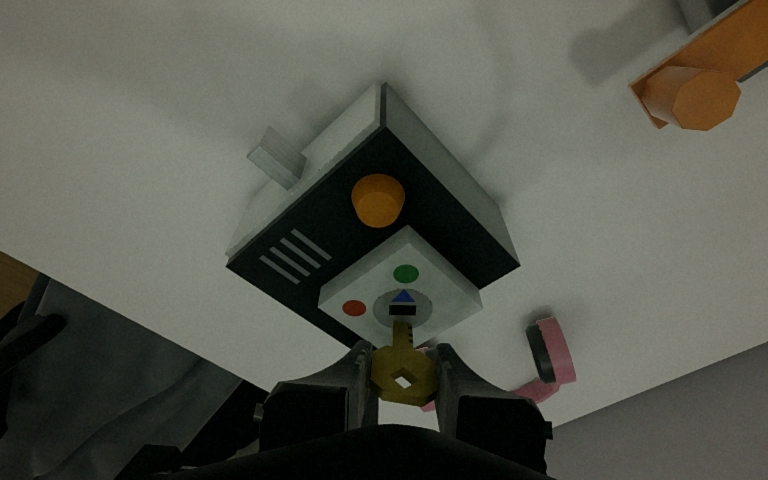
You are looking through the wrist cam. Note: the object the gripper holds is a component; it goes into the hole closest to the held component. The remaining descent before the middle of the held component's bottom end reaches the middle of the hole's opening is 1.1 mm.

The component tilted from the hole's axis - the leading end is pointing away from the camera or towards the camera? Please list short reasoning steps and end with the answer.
Leading end at [401, 322]
50 mm back along its center line: [403, 392]
If it were straight, that would be at [405, 414]
The difference has a component of 18.3 px towards the camera
At about 1.36 px/mm, that's 18.3 / 1.36 = 13.5 mm
Its back end leans asin(13.5 / 50) = 16° that way, so its leading end points away from the camera
=> Away
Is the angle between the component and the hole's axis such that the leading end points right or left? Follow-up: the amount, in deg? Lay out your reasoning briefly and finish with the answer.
Leading end at [401, 322]
50 mm back along its center line: [403, 392]
If it were straight, that would be at [405, 414]
The difference has a component of 0.9 px left
At about 2.45 px/mm, that's 0.9 / 2.45 = 0.4 mm
Its back end leans asin(0.4 / 50) = 0° that way
=> 0°
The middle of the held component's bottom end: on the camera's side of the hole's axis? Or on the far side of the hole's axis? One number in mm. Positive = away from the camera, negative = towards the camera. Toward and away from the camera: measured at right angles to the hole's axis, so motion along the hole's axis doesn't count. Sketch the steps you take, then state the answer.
Leading end at [401, 322], hole at [402, 310]
Gap along the axis ≈ 1.1 mm
Pushed straight in, it lands at [401, 321]
Its miss has a component of 11.0 px away from the camera
Scale that way ≈ 1.35 px/mm
Offset = 11.0 / 1.35 = 8.1 mm
=> 8.1
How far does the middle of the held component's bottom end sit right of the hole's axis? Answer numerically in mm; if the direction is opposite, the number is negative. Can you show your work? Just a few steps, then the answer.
Leading end at [401, 322], hole at [402, 310]
Gap along the axis ≈ 1.1 mm
Pushed straight in, it lands at [401, 321]
Its miss has a component of 1.4 px left
Scale that way ≈ 1.99 px/mm
Offset = 1.4 / 1.99 = 0.7 mm
=> -0.7
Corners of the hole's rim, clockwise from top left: [390, 305], [415, 306], [414, 314], [390, 314]
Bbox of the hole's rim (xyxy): [390, 305, 415, 314]
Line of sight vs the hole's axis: 47°
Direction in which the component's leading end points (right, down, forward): [0.02, -0.38, 0.92]
